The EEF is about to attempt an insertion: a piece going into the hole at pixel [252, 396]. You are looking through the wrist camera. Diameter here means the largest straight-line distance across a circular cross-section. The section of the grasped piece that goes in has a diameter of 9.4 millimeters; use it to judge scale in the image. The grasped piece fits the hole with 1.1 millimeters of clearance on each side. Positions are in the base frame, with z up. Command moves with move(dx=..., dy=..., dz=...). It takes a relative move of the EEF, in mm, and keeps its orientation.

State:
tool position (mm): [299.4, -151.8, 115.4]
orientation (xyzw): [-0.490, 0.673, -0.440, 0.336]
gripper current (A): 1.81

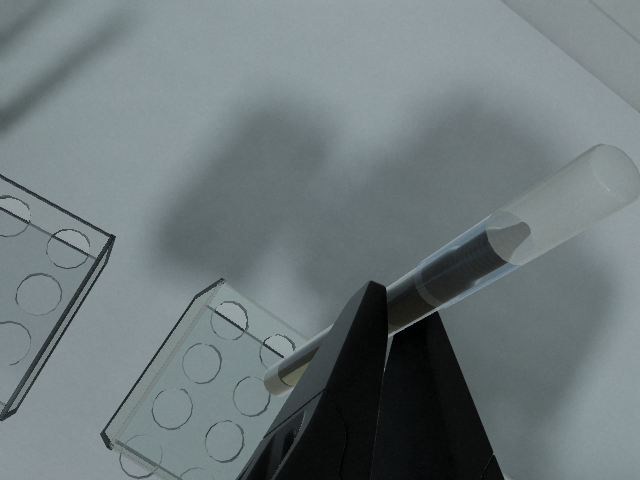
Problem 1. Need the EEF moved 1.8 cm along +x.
move(dx=18.0, dy=0.0, dz=0.0)
